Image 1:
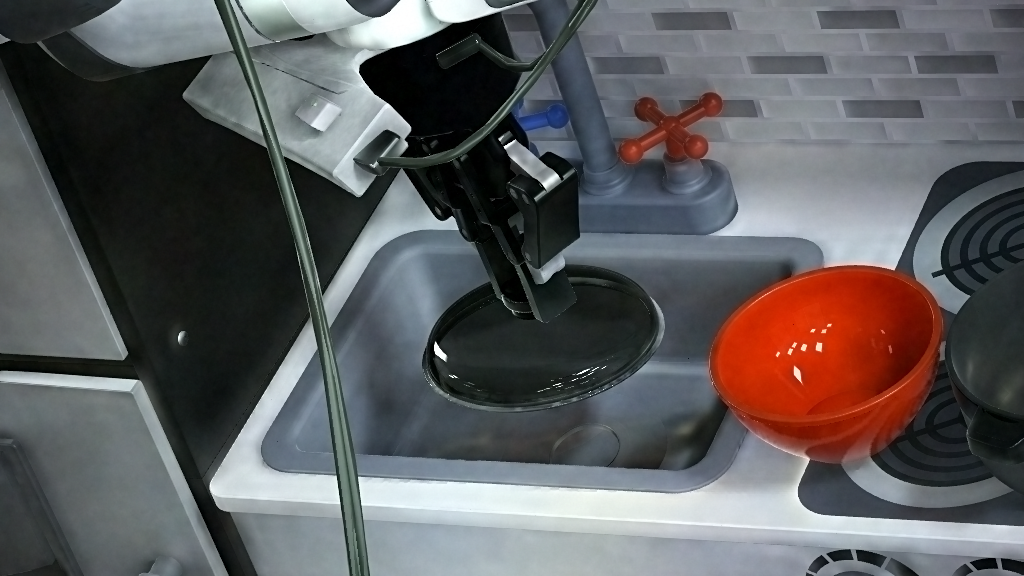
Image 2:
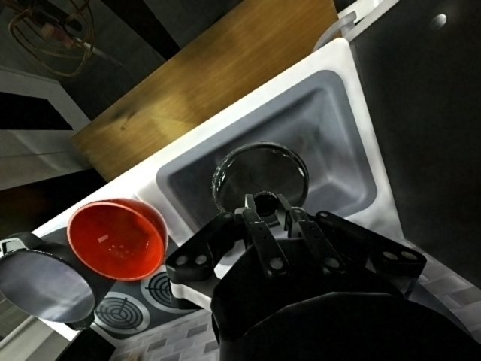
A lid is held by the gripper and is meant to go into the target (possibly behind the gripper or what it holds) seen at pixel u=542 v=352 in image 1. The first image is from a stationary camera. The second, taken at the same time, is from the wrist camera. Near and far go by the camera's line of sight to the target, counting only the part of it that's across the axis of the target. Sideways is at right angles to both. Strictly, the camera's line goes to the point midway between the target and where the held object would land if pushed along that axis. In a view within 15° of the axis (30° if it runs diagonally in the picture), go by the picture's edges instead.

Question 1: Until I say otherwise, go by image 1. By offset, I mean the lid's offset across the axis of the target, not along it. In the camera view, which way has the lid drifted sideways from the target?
To the right
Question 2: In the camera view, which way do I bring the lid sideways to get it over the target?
To the left
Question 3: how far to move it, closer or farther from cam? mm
farther, 11.0 mm
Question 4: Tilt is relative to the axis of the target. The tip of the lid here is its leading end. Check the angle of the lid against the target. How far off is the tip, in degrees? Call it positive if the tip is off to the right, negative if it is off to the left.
-6°
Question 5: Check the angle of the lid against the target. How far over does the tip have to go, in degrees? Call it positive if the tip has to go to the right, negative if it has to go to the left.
+6°
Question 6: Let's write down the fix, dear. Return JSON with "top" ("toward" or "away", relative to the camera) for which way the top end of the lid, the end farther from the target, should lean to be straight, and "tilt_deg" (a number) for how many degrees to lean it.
{"top": "toward", "tilt_deg": 6}
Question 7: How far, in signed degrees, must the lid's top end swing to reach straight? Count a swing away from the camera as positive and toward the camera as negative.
-6°
